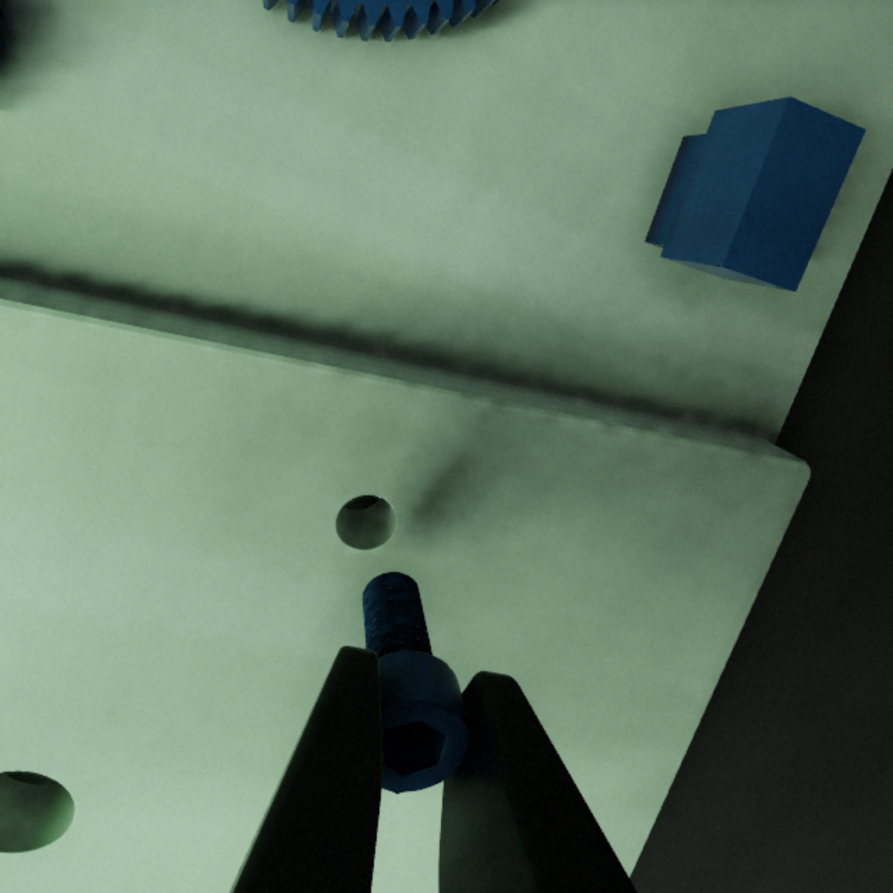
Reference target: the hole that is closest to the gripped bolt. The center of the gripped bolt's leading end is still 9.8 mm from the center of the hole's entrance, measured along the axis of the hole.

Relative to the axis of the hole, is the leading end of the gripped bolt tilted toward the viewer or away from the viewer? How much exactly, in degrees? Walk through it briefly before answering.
Leading end at (390, 593)
20 mm back along its center line: (403, 692)
If it were straight, that would be at (414, 688)
The difference has a component of 0.7 px away from the viewer
At about 6.85 px/mm, that's 0.7 / 6.85 = 0.1 mm
Its tail end leans asin(0.1 / 20) = 0° that way
=> 0 degrees
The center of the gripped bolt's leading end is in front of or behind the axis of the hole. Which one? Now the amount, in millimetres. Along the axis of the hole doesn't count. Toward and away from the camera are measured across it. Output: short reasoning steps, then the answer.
Leading end at (390, 593), hole at (366, 523)
Gap along the axis ≈ 9.8 mm
Pushed straight in, it lands at (382, 559)
Its miss has a component of 39.1 px away from the viewer
Scale that way ≈ 5.72 px/mm
Offset = 39.1 / 5.72 = 6.8 mm
=> 6.8 mm behind
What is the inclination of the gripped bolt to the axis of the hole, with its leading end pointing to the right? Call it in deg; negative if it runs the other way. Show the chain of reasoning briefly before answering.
Leading end at (390, 593)
20 mm back along its center line: (403, 692)
If it were straight, that would be at (414, 688)
The difference has a component of 11.8 px to the left
At about 8.74 px/mm, that's 11.8 / 8.74 = 1.4 mm
Its tail end leans asin(1.4 / 20) = 4° that way, so its leading end points to the right
=> 4
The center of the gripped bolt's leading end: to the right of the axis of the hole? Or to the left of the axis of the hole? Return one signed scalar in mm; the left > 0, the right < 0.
-0.9
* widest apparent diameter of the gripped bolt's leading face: 57 px
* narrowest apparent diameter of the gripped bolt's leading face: 48 px
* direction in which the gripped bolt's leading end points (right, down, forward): [-0.15, -0.37, 0.92]
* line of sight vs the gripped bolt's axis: 34 degrees
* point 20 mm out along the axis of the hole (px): (383, 595)
